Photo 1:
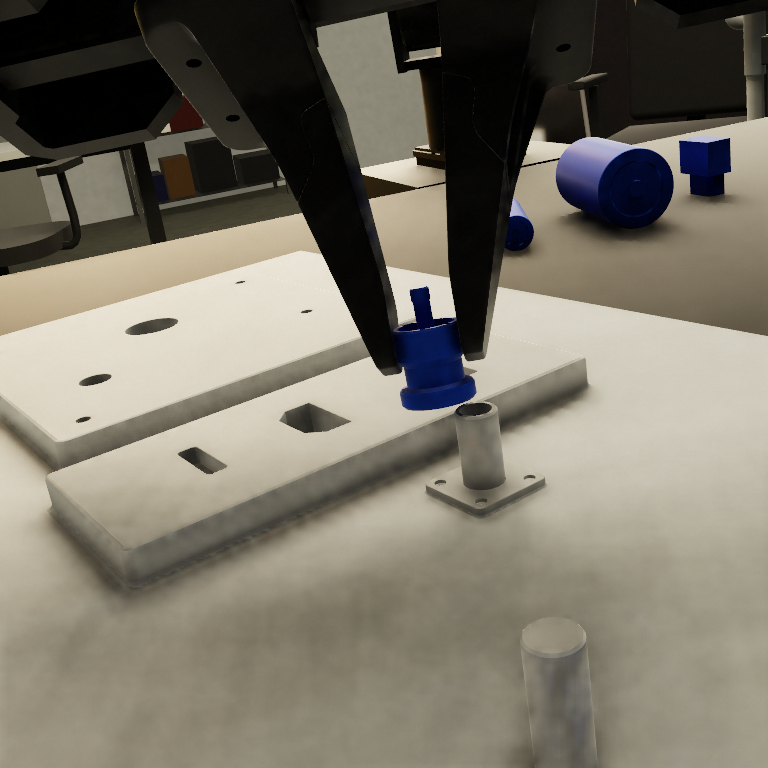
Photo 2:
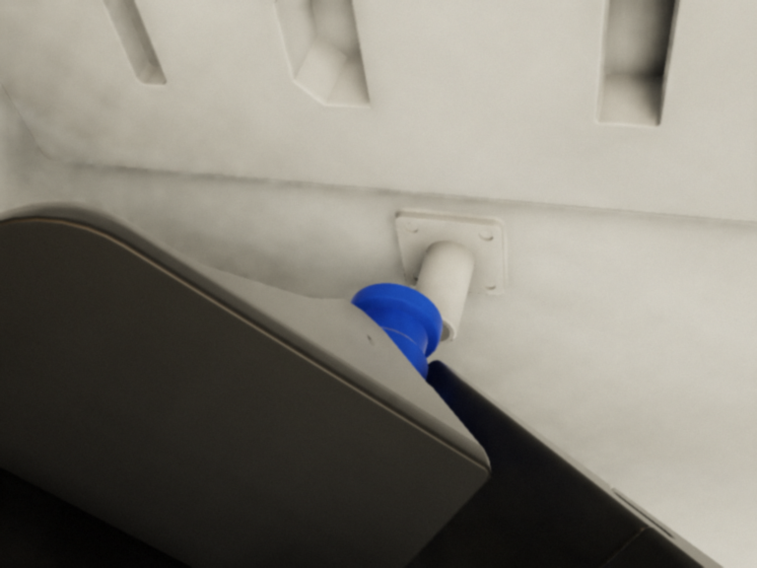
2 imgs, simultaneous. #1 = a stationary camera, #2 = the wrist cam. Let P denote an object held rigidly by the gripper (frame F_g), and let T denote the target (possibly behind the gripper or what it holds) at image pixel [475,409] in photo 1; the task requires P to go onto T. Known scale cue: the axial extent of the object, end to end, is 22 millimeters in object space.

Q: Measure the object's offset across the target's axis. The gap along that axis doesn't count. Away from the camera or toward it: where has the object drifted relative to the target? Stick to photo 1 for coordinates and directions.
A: Away from it
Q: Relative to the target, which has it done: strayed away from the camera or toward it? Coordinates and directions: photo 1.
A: away
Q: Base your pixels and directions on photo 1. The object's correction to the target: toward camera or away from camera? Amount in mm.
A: Toward camera, 2 mm.
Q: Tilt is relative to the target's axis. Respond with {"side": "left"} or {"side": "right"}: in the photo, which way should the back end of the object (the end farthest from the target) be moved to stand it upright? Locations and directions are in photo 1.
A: {"side": "right"}
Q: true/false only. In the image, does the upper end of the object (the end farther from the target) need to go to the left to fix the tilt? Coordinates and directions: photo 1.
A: false
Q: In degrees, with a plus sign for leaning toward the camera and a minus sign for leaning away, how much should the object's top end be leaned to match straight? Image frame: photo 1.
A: +9°
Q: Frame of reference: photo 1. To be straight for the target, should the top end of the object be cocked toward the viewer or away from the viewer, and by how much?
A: Toward the viewer, 9°
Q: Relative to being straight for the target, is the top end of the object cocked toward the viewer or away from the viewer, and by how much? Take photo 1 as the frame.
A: Away from the viewer, 9°
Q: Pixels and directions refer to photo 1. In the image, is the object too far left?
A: Yes
